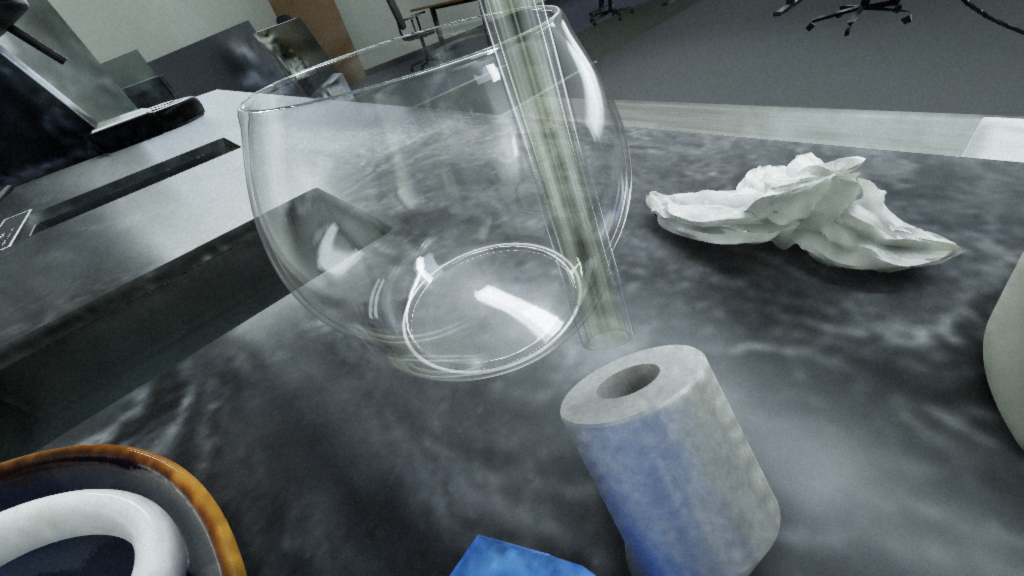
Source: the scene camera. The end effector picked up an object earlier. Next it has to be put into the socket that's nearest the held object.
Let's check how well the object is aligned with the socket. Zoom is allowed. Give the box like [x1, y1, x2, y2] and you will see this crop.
[350, 190, 700, 540]
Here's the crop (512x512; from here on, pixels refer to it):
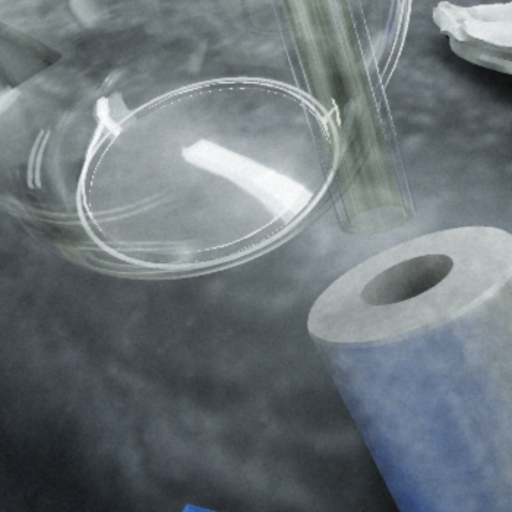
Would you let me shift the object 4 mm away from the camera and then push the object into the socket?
Not yet. Tilt the object's tail end 10 degrees left and 7 degrees away from the camera, pivoting on its leading end. Then make that move, and push it straight in.
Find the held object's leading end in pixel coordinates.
(377, 219)
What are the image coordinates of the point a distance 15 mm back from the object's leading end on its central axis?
(346, 111)
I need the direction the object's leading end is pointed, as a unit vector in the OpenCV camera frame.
[0.31, 0.94, 0.17]
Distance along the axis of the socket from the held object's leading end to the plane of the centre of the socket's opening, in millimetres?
10 mm
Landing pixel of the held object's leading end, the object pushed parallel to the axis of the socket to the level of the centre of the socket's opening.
(411, 287)
